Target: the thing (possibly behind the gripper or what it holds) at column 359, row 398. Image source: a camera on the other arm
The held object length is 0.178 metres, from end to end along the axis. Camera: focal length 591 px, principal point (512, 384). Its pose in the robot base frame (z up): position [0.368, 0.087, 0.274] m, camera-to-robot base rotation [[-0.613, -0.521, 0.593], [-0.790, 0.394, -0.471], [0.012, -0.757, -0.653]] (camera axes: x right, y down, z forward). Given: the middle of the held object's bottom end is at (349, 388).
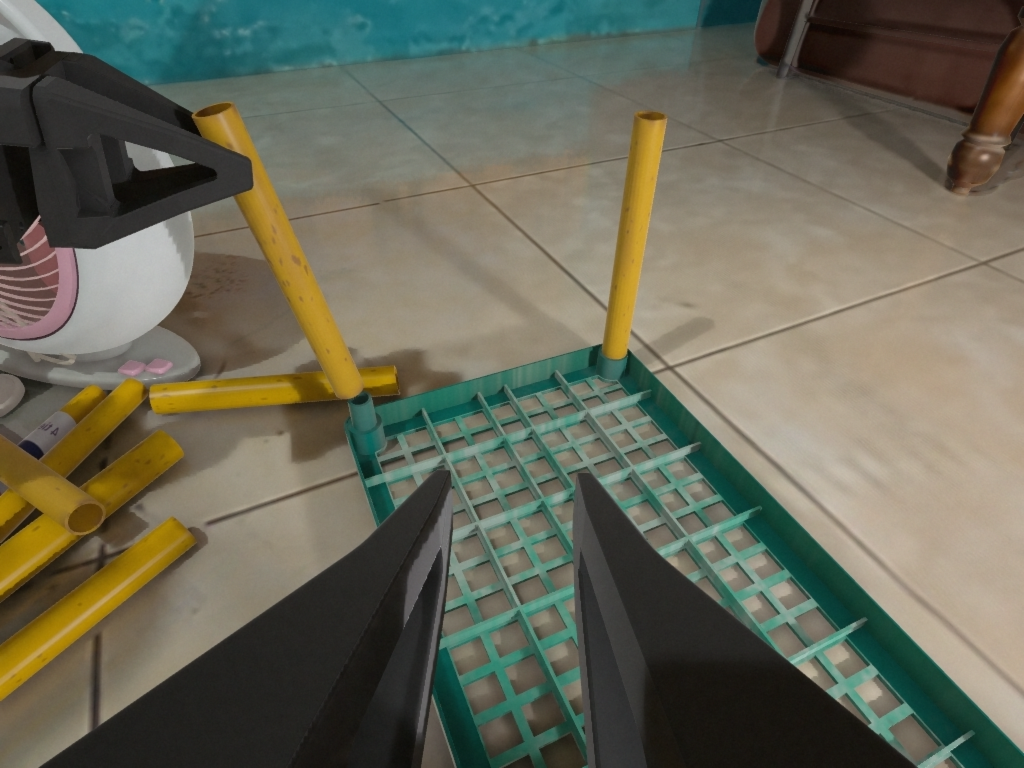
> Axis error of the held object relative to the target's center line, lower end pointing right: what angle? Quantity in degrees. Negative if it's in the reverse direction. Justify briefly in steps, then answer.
Lower end at (349, 388)
50 mm back along its center line: (320, 329)
If it were straight, that would be at (335, 326)
The difference has a component of 15.4 px left
At about 1.73 px/mm, that's 15.4 / 1.73 = 8.9 mm
Its upper end leans asin(8.9 / 50) = 10° that way, so its lower end points right
Answer: 10

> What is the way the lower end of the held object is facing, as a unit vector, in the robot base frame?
[-0.07, -0.16, -0.98]

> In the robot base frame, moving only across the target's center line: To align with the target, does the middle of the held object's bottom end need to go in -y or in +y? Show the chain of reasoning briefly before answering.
Move right ≈ 4.8 mm, along [-0.32, -0.95, 0.00]
Move away from the camera ≈ -6.3 mm, along [0.95, -0.32, 0.00]
y: 4.8 × -0.95 + -6.3 × -0.32 = -2.5 mm
Answer: -y

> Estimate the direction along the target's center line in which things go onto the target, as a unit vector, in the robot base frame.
[0.00, 0.00, -1.00]

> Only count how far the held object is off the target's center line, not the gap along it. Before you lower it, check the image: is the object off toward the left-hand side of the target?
Yes

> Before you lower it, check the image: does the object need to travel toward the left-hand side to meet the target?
No

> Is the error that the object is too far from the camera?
Yes

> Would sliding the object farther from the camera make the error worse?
Yes
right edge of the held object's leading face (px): (364, 383)
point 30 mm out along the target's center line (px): (351, 363)
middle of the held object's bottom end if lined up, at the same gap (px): (358, 393)
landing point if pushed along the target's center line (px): (350, 394)
